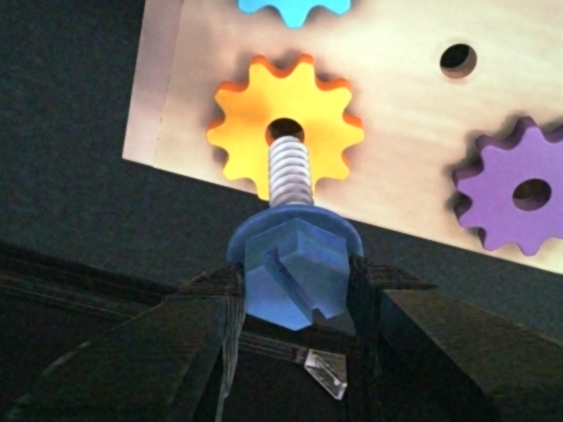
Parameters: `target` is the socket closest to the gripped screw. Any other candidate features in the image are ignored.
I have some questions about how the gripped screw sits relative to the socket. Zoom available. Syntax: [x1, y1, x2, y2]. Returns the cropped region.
[170, 50, 380, 260]
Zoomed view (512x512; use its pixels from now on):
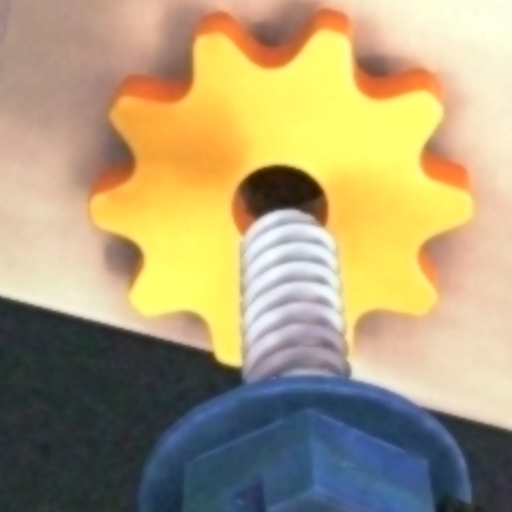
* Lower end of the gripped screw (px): [283, 244]
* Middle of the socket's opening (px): [279, 210]
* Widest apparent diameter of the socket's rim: 96 px
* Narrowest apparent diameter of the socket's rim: 87 px
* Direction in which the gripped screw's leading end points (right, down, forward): [-0.03, -0.65, 0.76]
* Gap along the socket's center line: 19.4 mm
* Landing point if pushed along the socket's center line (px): [289, 182]
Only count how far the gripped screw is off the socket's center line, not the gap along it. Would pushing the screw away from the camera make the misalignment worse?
No
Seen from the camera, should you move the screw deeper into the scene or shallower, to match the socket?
Deeper
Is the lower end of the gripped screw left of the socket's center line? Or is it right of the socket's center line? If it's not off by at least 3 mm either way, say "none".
none
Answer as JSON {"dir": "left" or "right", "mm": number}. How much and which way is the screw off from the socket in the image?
{"dir": "right", "mm": 0.9}
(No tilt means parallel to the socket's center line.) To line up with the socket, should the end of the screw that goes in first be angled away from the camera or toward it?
away
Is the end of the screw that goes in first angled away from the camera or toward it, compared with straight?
toward
